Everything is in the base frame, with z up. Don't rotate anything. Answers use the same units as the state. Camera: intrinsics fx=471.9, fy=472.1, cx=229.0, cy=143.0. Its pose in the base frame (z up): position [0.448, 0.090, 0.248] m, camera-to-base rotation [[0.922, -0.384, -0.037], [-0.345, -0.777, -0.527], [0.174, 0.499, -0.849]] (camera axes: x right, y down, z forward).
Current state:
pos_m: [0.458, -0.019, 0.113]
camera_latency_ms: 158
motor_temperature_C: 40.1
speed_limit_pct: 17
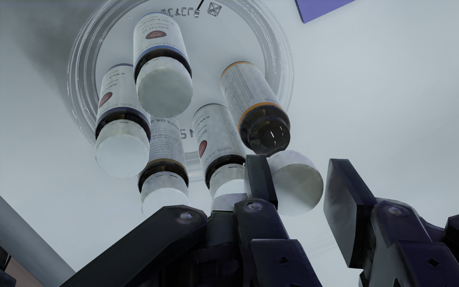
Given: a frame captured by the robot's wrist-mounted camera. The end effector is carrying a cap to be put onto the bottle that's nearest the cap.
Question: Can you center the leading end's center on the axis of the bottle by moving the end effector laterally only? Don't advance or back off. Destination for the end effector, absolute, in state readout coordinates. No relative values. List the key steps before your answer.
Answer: Now at [0.458, -0.019, 0.113]
Move by [0.001, -0.004, 0.000]
x: 0.458 + 0.001 = 0.459
y: -0.019 - 0.004 = -0.023
z: 0.113 + 0.000 = 0.113
Answer: [0.459, -0.023, 0.113]

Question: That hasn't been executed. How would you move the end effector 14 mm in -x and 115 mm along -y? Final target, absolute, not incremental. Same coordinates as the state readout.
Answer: [0.444, -0.134, 0.113]
